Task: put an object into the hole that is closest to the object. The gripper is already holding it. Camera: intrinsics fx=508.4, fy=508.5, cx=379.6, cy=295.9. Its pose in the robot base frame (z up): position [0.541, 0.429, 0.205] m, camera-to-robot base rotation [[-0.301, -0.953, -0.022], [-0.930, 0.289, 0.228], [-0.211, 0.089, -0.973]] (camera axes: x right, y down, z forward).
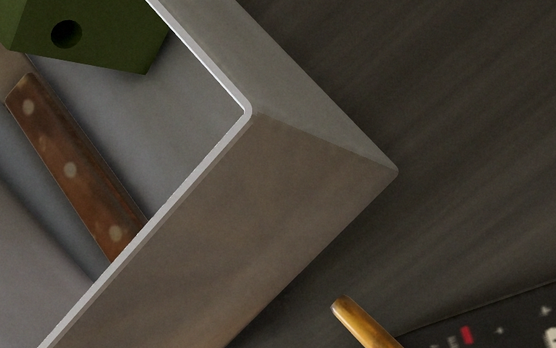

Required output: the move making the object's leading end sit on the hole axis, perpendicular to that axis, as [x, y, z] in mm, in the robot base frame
[-1.4, 2.8, 2.9]
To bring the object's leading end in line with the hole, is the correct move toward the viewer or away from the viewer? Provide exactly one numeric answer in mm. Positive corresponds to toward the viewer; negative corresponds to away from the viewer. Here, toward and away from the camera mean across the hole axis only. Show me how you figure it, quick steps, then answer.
Leading end at (337, 300), hole at (66, 34)
Gap along the axis ≈ 132.1 mm
Pushed straight in, it lands at (78, 30)
Its miss has a component of 4.7 px away from the viewer
Scale that way ≈ 2.5 px/mm
Offset = 4.7 / 2.5 = 1.9 mm
=> +1.9
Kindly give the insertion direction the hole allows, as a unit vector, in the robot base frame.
[0.89, 0.46, 0.00]
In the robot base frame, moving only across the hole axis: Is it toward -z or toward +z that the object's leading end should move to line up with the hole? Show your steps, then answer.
Move to the right ≈ -3.9 mm, along [0.44, -0.85, -0.29]
Move away from the viewer ≈ -1.9 mm, along [-0.13, 0.26, -0.96]
z: -3.9 × -0.29 + -1.9 × -0.96 = 3.0 mm
=> +z
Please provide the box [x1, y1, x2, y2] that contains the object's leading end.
[329, 293, 344, 308]
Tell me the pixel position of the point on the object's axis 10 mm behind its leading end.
(358, 322)
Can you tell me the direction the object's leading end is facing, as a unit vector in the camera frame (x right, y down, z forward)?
[-0.71, -0.70, 0.07]
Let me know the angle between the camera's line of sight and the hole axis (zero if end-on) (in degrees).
47
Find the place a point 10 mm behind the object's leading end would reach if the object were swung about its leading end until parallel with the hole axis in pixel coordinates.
(358, 322)
